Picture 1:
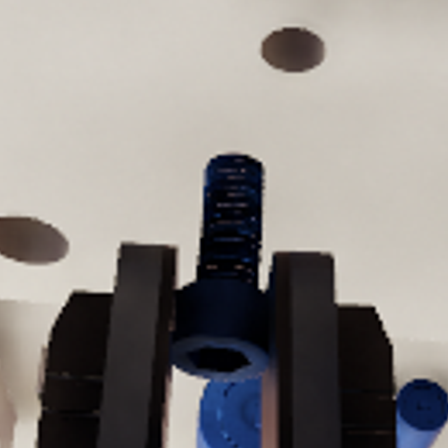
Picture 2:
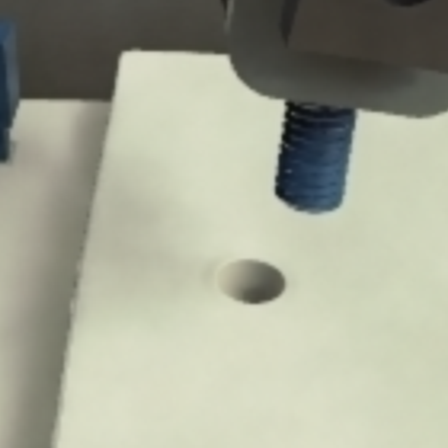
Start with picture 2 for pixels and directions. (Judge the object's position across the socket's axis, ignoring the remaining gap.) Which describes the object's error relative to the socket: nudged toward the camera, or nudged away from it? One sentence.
It's nudged toward the camera.
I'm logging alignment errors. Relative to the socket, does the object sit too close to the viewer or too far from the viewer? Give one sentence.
It sits too close to the viewer.
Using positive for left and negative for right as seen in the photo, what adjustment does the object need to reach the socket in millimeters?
+6 mm
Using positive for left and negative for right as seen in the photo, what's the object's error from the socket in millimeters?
-6 mm
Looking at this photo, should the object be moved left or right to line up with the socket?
It should be moved left.
